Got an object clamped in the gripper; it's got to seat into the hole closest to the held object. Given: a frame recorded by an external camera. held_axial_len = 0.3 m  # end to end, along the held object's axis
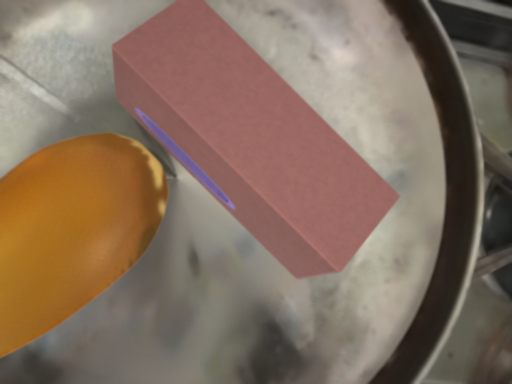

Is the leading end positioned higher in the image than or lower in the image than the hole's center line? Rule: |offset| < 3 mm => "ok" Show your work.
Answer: Leading end at (150,153), hole at (185,159)
Gap along the axis ≈ 8.4 mm
Pushed straight in, it lands at (168,137)
Its miss has a component of 27.2 px up in the image
Scale that way ≈ 3.0 px/mm
Offset = 27.2 / 3.0 = 9.1 mm
Answer: Higher
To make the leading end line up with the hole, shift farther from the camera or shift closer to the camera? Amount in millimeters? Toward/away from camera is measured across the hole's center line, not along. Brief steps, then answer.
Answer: Leading end at (150,153), hole at (185,159)
Gap along the axis ≈ 8.4 mm
Pushed straight in, it lands at (168,137)
Its miss has a component of 1.9 px closer to the camera
Scale that way ≈ 0.93 px/mm
Offset = 1.9 / 0.93 = 2.0 mm
Answer: Farther, 2.0 mm
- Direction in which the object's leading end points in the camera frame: [0.66, -0.66, 0.37]
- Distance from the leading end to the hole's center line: 9.3 mm
